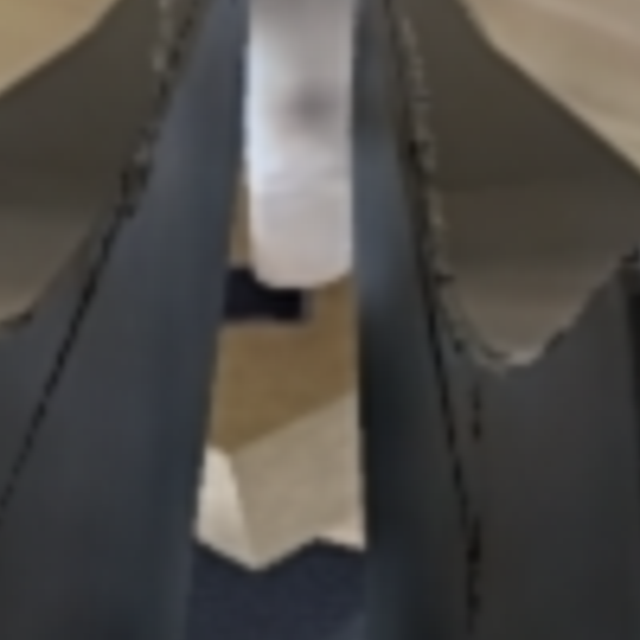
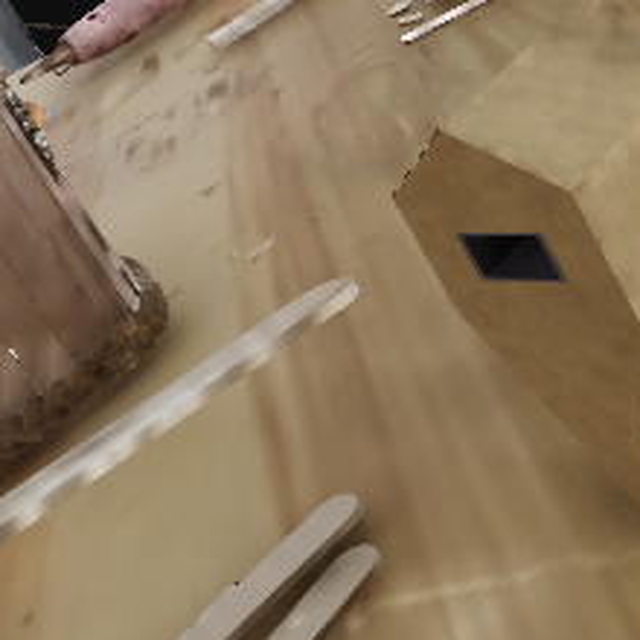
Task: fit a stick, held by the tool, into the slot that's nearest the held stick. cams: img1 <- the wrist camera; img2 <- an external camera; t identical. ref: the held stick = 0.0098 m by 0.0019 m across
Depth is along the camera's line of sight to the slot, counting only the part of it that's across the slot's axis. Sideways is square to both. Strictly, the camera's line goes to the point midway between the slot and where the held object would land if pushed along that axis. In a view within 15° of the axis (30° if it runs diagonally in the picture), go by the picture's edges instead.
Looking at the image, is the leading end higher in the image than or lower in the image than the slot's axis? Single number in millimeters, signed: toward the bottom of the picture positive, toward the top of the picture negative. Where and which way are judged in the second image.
-12.4
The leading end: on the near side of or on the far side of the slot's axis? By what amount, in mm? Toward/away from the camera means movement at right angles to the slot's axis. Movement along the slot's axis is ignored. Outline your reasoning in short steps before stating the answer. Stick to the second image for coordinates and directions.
The second image: leading end at (350, 282), slot at (510, 257)
The first image: leading end at (301, 281), slot at (235, 294)
Let g be the gap along the axis, d the offset away from the second image's camera, and s the offset downward in the second image
s ≈ -12.4 mm
In the second image it looks 16.6 mm out along the axis: 0.85 g + 0.53 d + 0.02 s = 16.6
In the first image it looks 7.0 mm across the axis (right is positive): 0.97 d - 0.26 s = 7.0
Solving: g = 17.4 mm, d = 3.9 mm
=> Far side, 3.9 mm
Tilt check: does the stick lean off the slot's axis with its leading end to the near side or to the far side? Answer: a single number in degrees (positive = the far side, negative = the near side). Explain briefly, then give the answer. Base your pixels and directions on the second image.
If it were straight, the stick would be seen about 63° from end-on
It's seen about 64° from end-on
Its rear end leans 64 - 63 = 1° to the far side, so its leading end points to the near side
=> -1
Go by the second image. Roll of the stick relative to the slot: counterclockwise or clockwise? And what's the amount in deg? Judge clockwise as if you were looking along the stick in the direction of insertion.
Counterclockwise, 6°
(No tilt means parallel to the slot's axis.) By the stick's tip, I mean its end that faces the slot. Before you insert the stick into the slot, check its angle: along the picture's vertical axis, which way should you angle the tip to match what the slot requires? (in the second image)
Up
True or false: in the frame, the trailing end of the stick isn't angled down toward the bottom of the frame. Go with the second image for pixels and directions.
True
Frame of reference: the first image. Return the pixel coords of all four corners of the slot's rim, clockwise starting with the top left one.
(171, 269), (302, 266), (300, 319), (167, 322)
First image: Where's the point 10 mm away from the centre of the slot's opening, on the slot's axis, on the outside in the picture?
(225, 247)
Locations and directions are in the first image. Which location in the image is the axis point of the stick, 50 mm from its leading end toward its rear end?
(300, 22)
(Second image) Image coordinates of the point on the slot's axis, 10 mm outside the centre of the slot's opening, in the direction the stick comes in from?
(464, 304)
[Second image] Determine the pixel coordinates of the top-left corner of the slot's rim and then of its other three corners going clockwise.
(461, 236), (537, 235), (560, 279), (484, 277)
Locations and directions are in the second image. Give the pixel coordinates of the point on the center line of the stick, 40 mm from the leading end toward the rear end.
(79, 466)
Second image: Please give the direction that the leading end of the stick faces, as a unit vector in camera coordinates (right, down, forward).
[0.66, -0.45, 0.60]
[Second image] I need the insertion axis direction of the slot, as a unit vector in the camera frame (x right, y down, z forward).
[0.56, -0.55, 0.62]
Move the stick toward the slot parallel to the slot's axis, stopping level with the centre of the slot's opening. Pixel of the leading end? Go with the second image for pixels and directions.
(434, 202)
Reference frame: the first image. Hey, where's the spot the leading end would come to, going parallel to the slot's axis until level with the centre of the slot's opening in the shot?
(314, 363)
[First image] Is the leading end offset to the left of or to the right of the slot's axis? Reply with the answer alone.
Right
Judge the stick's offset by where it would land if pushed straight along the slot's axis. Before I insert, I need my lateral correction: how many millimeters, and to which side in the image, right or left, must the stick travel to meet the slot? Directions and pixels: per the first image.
7.3 mm, left
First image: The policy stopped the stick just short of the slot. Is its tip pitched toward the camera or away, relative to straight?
Its tip is pitched away from the camera.
